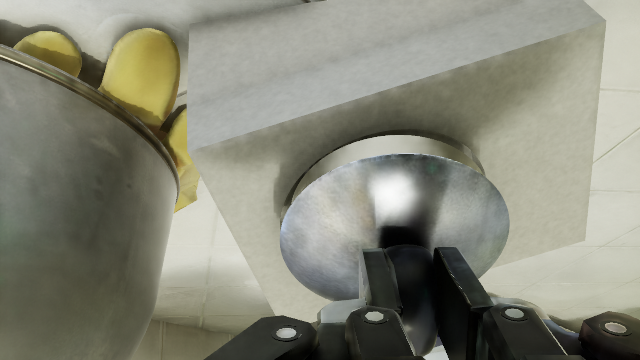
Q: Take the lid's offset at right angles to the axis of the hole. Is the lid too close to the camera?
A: Yes.
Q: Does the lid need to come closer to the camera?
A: No.
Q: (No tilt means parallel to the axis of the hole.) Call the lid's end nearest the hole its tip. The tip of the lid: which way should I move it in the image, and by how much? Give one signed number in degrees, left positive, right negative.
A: 9°
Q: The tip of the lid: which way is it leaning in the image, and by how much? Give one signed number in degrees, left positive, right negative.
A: -9°
